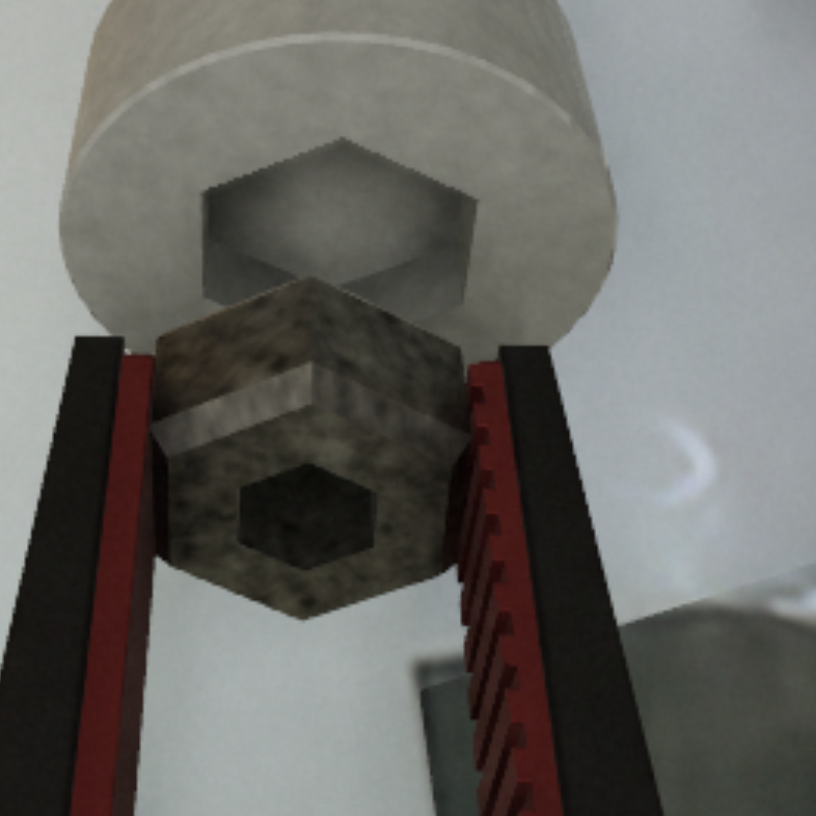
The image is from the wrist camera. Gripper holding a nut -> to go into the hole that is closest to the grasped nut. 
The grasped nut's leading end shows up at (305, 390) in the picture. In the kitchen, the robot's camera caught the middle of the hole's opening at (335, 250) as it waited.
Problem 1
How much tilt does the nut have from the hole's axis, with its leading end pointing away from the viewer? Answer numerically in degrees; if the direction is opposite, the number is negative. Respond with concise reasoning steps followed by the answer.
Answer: If it were straight, the nut would be seen about 54° from end-on
It's seen about 47° from end-on
Its rear end leans 54 - 47 = 7° toward the viewer, so its leading end points away from the viewer
Answer: 7
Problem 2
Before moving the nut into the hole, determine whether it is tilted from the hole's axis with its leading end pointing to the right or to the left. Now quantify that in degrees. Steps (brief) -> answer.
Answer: Leading end at (305, 390)
10 mm back along its center line: (306, 470)
If it were straight, that would be at (306, 478)
The difference has a component of 0.2 px to the right
At about 10.22 px/mm, that's 0.2 / 10.22 = 0.0 mm
Its rear end leans asin(0.0 / 10) = 0° that way
Answer: 0°
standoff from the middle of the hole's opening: 19.1 mm
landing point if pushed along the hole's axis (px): (305, 249)
